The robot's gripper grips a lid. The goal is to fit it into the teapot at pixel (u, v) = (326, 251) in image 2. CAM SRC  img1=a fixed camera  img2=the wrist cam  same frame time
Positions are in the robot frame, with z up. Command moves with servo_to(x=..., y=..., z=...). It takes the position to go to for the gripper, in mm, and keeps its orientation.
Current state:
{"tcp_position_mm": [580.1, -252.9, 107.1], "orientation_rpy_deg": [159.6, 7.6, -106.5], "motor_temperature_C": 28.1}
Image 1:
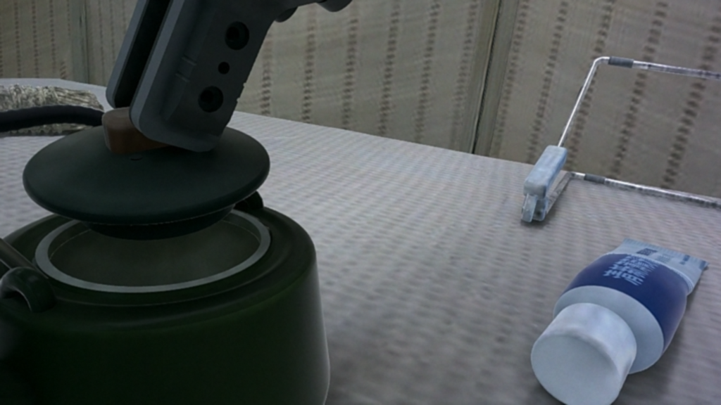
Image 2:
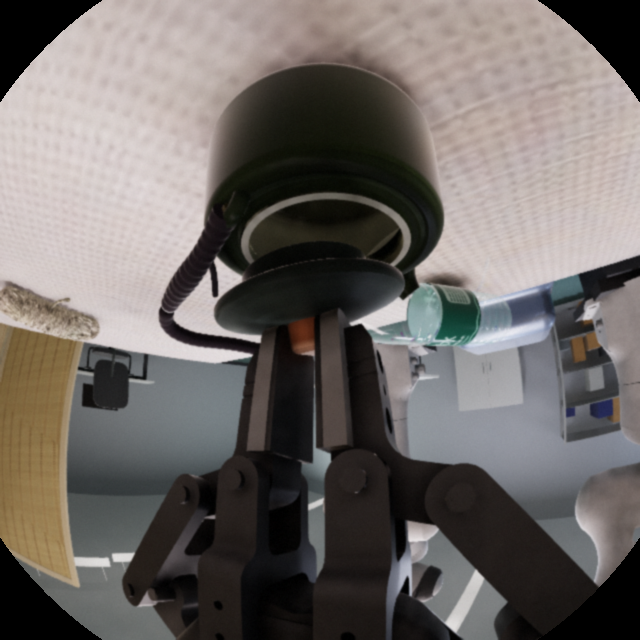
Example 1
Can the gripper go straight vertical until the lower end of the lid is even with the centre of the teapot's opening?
servo_to(x=580.1, y=-252.9, z=98.7)

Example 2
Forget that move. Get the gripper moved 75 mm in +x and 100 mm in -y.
servo_to(x=655.1, y=-352.9, z=107.1)

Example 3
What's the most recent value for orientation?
[159.6, 7.6, -106.5]
